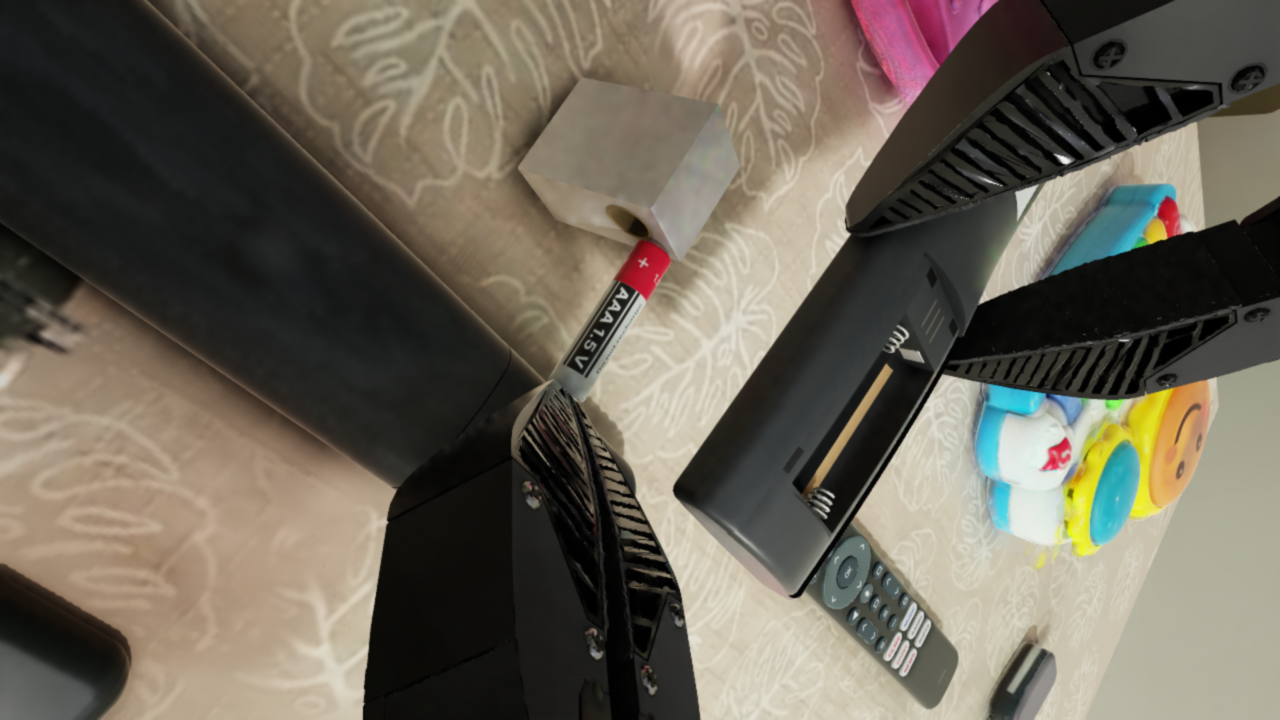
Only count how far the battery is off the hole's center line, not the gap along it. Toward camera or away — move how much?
3 mm toward the camera.
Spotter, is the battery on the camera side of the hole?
No
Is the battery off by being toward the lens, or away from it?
Away from the lens, 3 mm.
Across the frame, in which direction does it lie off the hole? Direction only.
right
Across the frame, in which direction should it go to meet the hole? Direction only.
left
